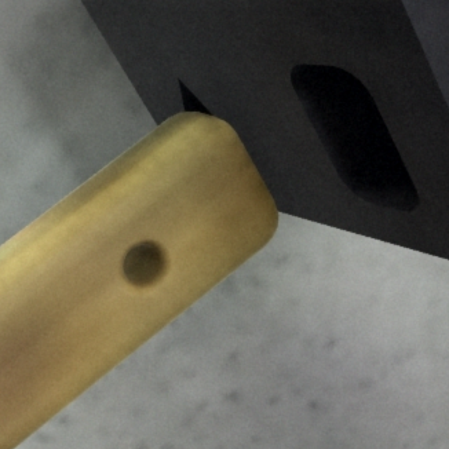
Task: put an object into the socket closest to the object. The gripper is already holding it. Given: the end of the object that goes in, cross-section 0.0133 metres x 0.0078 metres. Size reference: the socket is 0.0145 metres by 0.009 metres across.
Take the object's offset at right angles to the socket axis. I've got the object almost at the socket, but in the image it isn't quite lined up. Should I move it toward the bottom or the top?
bottom
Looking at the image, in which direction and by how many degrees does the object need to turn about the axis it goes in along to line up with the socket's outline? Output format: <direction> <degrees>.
clockwise 2
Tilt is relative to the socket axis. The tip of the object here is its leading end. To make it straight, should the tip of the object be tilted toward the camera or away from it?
The tip should be tilted 4° away from the camera.
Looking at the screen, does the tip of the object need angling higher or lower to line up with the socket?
Higher
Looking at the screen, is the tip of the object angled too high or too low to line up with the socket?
Too low
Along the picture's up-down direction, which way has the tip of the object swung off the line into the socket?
Downward
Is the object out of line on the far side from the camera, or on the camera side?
On the far side from the camera, 5.3 mm.
